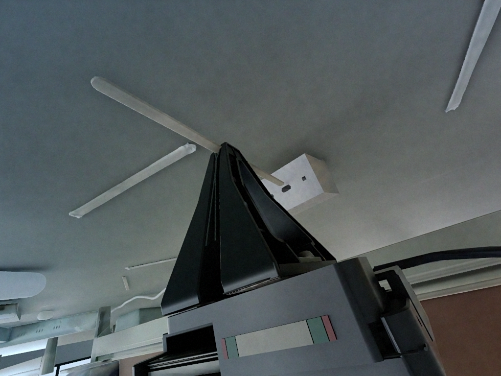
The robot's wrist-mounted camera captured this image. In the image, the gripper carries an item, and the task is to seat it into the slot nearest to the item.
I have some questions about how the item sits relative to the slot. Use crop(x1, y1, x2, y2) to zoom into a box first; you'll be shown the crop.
crop(240, 120, 340, 220)
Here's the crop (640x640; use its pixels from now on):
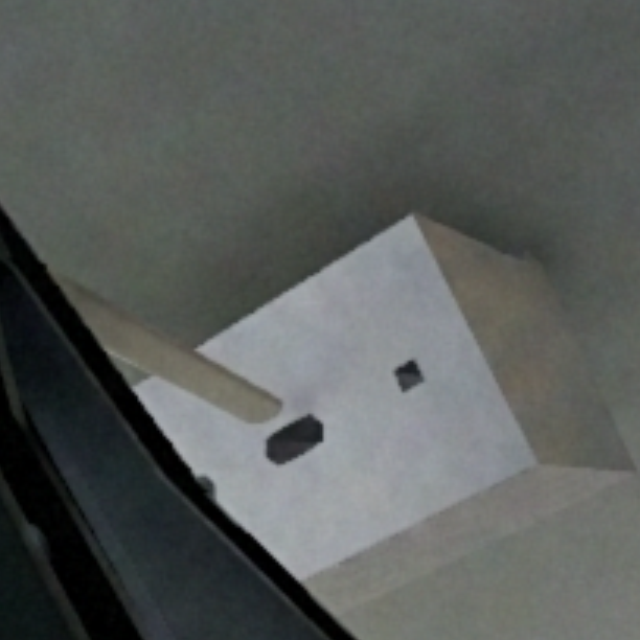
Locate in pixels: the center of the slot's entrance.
[293, 440]
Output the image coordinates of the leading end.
[271, 415]
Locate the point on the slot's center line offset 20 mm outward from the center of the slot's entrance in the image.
[219, 433]
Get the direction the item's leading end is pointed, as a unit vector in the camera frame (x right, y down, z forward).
[0.56, 0.24, 0.79]
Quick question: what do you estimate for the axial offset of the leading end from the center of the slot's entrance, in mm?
4 mm
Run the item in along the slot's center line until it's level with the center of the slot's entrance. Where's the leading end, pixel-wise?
[284, 417]
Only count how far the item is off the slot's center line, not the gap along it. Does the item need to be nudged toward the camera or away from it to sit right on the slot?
Toward it
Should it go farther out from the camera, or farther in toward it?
Farther in toward the camera, 2 mm.
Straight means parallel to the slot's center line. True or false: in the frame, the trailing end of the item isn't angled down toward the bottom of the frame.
True
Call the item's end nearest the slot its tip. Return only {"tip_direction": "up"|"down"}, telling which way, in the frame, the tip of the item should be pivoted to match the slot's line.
{"tip_direction": "up"}
